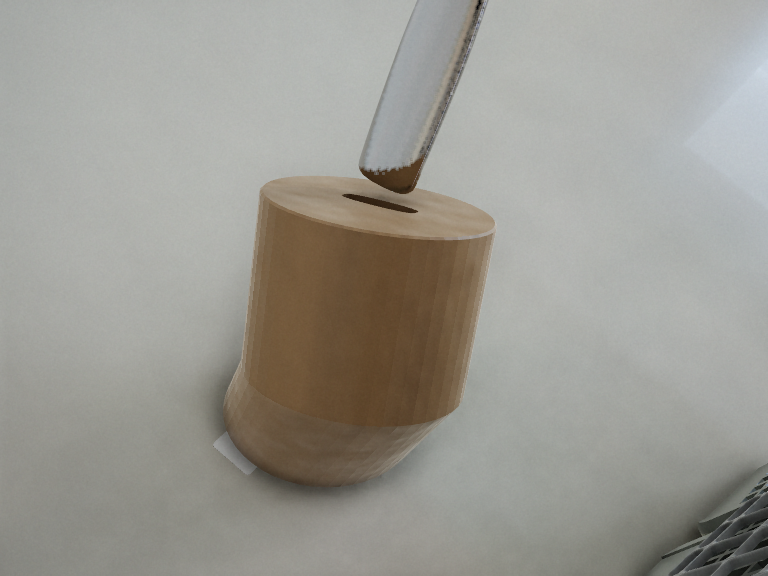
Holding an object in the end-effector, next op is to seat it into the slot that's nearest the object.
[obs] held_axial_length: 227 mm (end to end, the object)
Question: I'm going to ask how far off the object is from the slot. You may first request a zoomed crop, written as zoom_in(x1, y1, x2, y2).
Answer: zoom_in(250, 0, 580, 330)
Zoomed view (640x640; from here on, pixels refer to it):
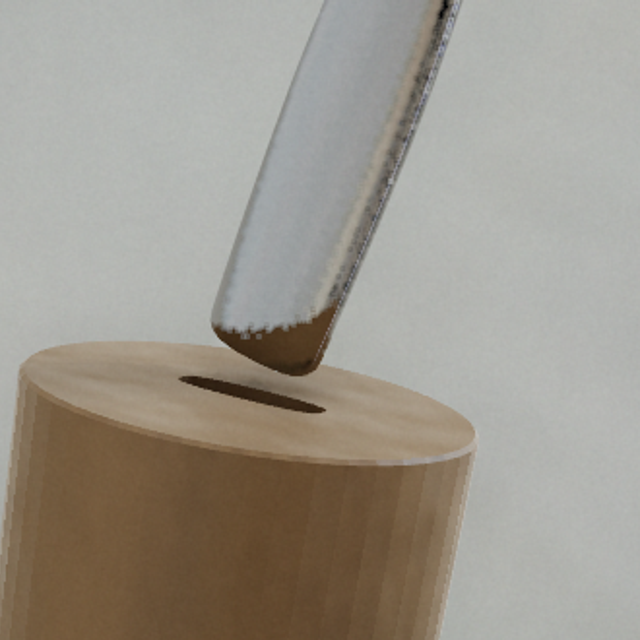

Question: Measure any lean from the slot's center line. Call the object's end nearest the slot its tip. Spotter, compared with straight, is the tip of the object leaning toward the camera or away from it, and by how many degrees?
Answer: Away from the camera, 7°

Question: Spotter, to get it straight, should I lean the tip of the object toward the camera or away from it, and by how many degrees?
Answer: Toward the camera, 7°

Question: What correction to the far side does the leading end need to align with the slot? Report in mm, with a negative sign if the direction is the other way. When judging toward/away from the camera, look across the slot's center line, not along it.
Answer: -10

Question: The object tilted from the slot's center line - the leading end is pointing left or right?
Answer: Left

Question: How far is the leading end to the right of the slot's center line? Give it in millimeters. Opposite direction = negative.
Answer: 0

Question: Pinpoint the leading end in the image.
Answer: (257, 357)

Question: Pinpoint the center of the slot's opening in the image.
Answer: (251, 394)

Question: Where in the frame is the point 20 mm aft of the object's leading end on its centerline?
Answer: (305, 229)

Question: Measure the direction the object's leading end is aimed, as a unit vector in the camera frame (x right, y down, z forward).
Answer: [-0.34, 0.85, 0.40]

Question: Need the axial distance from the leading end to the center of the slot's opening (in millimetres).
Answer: 3 mm

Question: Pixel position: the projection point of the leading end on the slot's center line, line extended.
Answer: (255, 370)

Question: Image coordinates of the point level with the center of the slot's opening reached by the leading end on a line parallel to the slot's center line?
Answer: (254, 380)
